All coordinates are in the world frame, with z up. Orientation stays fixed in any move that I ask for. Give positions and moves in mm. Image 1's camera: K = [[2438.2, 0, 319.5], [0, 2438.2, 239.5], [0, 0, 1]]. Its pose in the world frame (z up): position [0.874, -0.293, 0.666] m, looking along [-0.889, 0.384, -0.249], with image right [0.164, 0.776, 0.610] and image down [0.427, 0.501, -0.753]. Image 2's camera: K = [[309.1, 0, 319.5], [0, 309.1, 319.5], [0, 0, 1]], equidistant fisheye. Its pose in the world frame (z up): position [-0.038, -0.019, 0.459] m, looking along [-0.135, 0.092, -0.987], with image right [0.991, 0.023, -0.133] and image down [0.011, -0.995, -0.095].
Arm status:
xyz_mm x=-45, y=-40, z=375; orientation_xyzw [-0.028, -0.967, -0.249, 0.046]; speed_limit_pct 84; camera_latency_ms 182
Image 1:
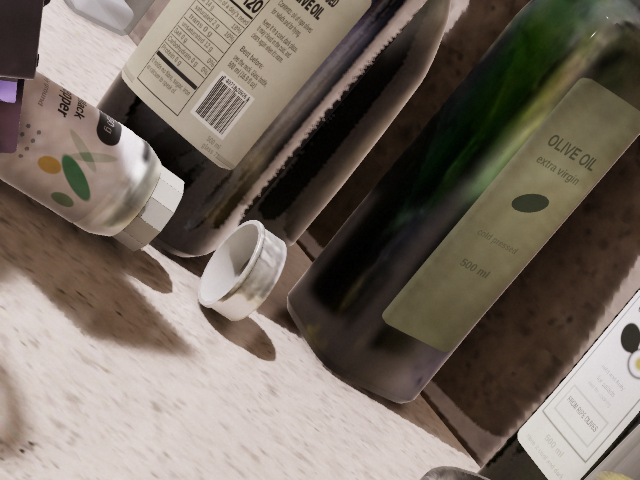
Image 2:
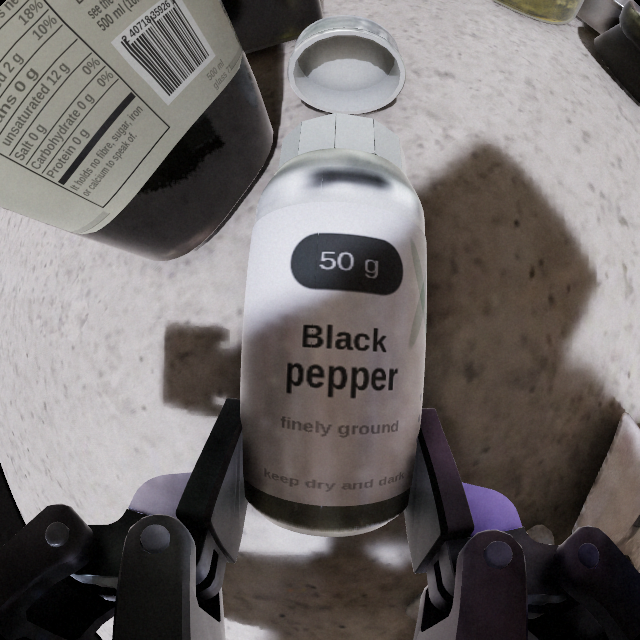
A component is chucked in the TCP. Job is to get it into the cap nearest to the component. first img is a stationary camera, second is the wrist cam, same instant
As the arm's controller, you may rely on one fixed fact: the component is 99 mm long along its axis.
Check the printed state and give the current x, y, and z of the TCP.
x=-45, y=-40, z=375
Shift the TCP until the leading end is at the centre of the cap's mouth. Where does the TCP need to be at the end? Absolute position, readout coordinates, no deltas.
x=-43, y=-1, z=375
